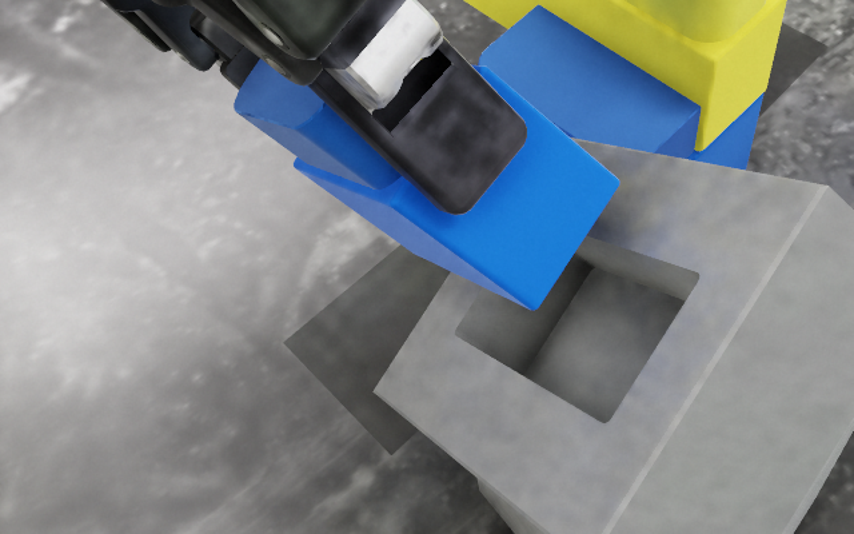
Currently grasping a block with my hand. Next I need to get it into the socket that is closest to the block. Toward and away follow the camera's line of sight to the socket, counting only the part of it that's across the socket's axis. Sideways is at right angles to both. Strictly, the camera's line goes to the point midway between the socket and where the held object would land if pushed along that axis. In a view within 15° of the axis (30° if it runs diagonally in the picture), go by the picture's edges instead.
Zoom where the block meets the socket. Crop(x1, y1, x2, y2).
crop(310, 10, 770, 470)
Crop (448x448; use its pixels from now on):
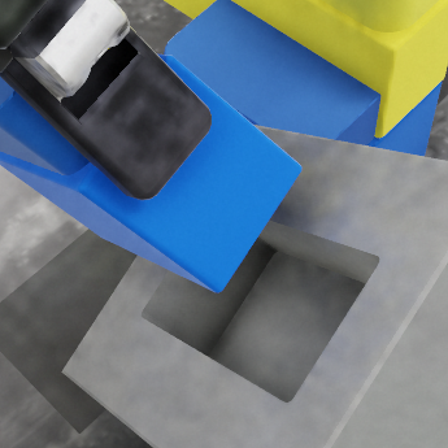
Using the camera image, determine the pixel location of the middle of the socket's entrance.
x=246, y=290
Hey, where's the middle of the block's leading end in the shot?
x=190, y=205
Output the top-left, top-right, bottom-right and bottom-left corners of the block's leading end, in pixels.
x=167, y=134, x=305, y=166, x=220, y=295, x=99, y=236
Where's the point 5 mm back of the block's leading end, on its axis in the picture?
x=175, y=193
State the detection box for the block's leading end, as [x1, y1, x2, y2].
[99, 134, 305, 295]
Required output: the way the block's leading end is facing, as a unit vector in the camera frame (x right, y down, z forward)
[0.73, 0.52, 0.44]
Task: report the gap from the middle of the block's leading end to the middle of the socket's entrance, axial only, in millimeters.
8.7
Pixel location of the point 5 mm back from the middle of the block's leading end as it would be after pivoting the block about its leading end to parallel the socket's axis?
x=175, y=193
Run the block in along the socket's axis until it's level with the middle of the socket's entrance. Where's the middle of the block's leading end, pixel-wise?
x=217, y=225
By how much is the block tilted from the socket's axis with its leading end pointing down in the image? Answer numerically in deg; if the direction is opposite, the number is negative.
1
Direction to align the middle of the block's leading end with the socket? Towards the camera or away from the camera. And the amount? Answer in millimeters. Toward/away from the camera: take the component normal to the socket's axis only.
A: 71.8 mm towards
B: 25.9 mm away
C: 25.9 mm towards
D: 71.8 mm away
C
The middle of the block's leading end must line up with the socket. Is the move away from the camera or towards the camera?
towards
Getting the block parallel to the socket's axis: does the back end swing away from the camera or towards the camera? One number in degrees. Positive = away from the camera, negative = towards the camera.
-1
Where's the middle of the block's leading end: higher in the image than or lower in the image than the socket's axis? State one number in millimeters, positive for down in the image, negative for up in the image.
-7.6
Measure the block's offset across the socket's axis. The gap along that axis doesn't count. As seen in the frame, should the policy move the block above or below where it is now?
Below
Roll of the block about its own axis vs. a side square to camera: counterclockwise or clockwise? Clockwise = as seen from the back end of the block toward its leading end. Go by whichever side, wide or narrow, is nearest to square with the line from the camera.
counterclockwise
